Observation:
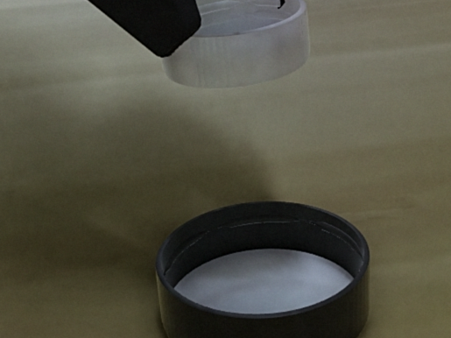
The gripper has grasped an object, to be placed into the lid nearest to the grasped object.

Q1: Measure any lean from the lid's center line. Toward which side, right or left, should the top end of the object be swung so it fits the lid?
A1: right

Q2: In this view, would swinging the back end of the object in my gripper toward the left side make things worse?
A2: Yes

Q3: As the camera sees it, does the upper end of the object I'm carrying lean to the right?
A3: No

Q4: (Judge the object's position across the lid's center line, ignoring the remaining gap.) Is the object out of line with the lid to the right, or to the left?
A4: left

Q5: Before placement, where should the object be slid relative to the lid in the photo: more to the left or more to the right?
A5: It should be slid more to the right.

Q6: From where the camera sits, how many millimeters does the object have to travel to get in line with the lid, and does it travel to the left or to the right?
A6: 2.9 mm, to the right

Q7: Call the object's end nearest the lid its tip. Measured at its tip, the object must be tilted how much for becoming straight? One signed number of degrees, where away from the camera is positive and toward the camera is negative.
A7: +2°

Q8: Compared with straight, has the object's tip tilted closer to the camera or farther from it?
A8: Closer to the camera.

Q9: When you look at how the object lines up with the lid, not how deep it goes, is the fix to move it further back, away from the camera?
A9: No

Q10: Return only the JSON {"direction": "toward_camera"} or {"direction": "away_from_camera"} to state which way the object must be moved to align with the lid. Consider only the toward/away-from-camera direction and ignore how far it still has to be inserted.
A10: {"direction": "toward_camera"}

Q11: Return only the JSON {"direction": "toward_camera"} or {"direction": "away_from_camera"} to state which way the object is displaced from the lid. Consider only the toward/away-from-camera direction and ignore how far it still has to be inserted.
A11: {"direction": "away_from_camera"}
